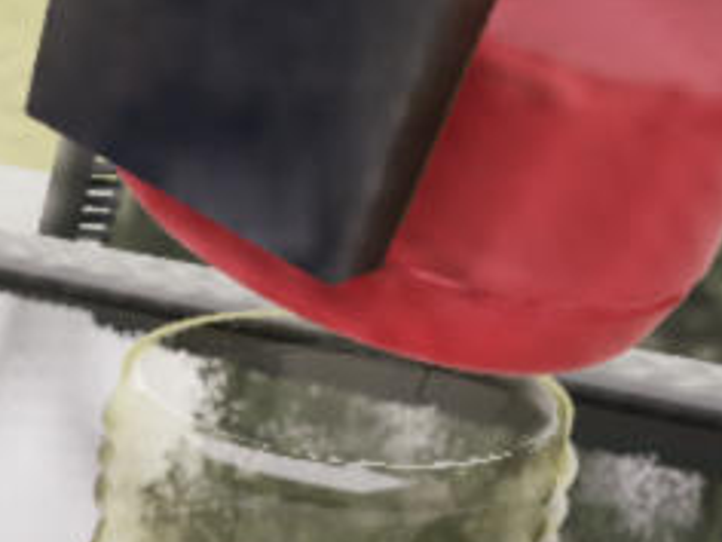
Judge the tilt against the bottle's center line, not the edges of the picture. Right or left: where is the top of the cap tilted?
right
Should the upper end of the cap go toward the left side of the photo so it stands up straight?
Yes
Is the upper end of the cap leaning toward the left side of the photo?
No
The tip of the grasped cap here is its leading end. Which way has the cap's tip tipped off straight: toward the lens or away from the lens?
Away from the lens, by 8°.
